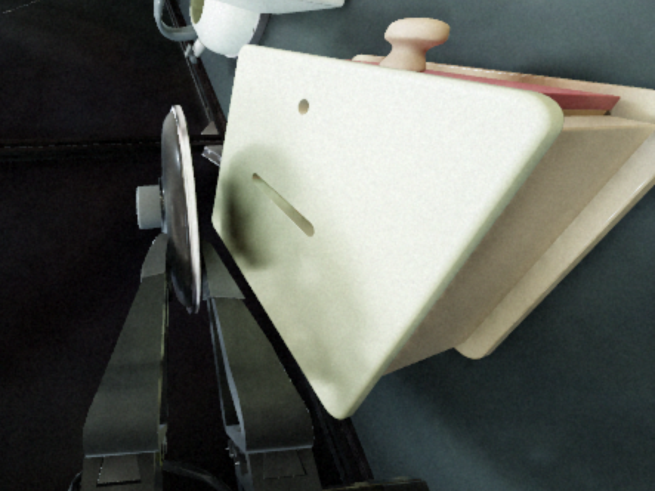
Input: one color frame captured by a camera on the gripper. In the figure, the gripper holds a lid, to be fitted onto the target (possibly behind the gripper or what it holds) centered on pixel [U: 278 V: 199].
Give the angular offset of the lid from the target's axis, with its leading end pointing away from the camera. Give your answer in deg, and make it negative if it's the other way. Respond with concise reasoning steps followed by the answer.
If it were straight, the lid would be seen about 72° from end-on
It's seen about 85° from end-on
Its back end leans 85 - 72 = 13° away from the camera, so its leading end points toward the camera
So: -13

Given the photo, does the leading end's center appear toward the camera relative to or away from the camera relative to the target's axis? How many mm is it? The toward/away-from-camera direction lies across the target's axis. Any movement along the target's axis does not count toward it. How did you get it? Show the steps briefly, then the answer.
Leading end at (187, 204), target at (278, 199)
Gap along the axis ≈ 43.3 mm
Pushed straight on, it lands at (248, 198)
Its miss has a component of 28.9 px away from the camera
Scale that way ≈ 0.91 px/mm
Offset = 28.9 / 0.91 = 31.8 mm
So: away, 31.8 mm

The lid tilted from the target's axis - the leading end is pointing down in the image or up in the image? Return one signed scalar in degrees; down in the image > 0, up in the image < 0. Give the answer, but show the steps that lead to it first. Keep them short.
Leading end at (187, 204)
30 mm back along its center line: (139, 208)
If it were straight, that would be at (139, 209)
The difference has a component of 1.4 px up in the image
At about 1.67 px/mm, that's 1.4 / 1.67 = 0.8 mm
Its back end leans asin(0.8 / 30) = 2° that way, so its leading end points down in the image
So: 2

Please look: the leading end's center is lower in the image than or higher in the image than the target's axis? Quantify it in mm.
higher, 3.0 mm
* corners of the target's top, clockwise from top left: (239, 43), (566, 101), (334, 426), (210, 222)
